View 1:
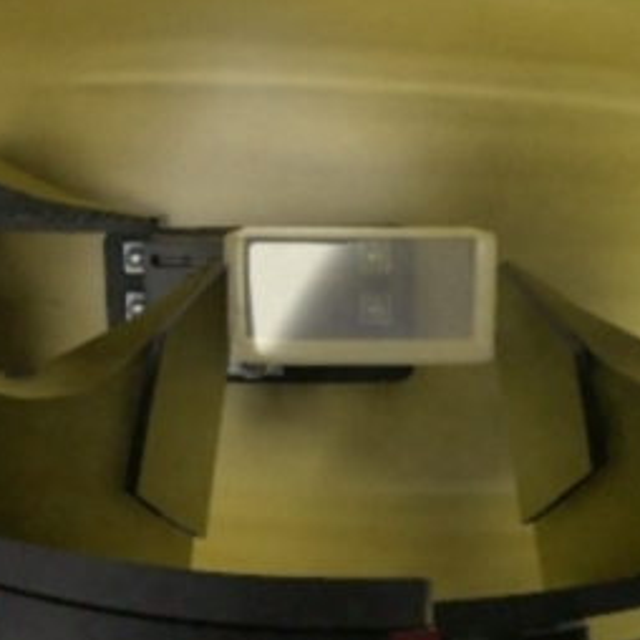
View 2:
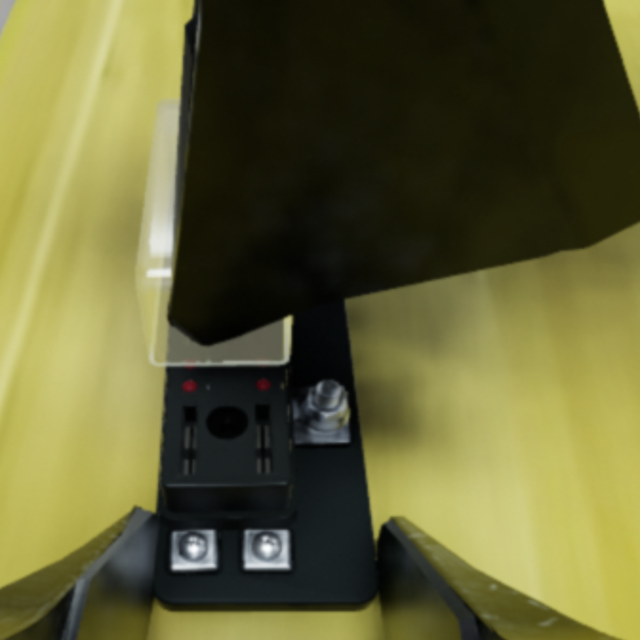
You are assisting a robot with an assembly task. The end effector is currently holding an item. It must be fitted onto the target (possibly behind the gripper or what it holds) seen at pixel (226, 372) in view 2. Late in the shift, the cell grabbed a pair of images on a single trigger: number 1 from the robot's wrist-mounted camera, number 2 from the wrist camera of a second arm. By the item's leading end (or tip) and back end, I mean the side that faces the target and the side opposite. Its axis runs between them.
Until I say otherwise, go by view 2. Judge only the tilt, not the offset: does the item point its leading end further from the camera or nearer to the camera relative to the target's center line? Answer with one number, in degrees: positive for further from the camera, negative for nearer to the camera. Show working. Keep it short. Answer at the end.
Leading end at (222, 264)
10 mm back along its center line: (220, 231)
If it were straight, that would be at (220, 231)
The difference has a component of 0.1 px nearer to the camera
At about 2.74 px/mm, that's 0.1 / 2.74 = 0.0 mm
Its back end leans asin(0.0 / 10) = 0° that way
=> 0
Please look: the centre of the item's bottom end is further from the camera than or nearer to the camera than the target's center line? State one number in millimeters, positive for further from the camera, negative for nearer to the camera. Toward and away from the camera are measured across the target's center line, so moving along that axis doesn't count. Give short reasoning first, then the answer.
View 2: leading end at (222, 264), target at (226, 372)
View 1: leading end at (359, 286), target at (243, 289)
Let g be the gap along the axis, d the offset away from view 2's camera, and s the offset to the right in view 2
s ≈ 0.3 mm
In view 2 it looks 27.1 mm out along the axis: 0.65 g + 0.76 d = 27.1
In view 1 it looks -25.4 mm out along the axis: 0.22 g - 0.79 d + 0.57 s = -25.4
Solving: g = 2.9 mm, d = 33.2 mm
=> 33.2
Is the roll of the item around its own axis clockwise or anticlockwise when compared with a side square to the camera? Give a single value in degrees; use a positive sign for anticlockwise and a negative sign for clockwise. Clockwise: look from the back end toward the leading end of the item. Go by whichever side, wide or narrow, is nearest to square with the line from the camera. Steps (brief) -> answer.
Across its leading end, its midline runs from (158, 265) to (286, 263)
Square to the camera, that would run from (158, 268) to (286, 261)
So it's rolled about 3° clockwise
=> -3
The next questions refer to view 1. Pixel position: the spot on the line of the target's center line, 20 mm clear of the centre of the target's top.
(230, 300)
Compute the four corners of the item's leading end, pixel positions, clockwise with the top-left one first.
(239, 227), (478, 227), (476, 342), (241, 341)
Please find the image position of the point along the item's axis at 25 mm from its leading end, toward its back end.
(360, 300)
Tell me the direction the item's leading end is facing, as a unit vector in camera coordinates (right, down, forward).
[0.01, -0.02, 1.00]
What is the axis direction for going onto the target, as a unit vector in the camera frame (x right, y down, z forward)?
[0.00, -0.01, 1.00]
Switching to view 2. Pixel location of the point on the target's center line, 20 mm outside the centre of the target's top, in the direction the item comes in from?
(223, 309)
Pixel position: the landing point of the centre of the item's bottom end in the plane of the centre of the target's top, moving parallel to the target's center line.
(222, 274)
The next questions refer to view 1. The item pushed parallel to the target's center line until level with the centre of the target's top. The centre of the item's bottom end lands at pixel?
(359, 284)
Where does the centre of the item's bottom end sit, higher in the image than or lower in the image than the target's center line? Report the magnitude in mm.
Higher, 1.6 mm
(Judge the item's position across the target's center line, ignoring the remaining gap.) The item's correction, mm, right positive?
-33.0 mm
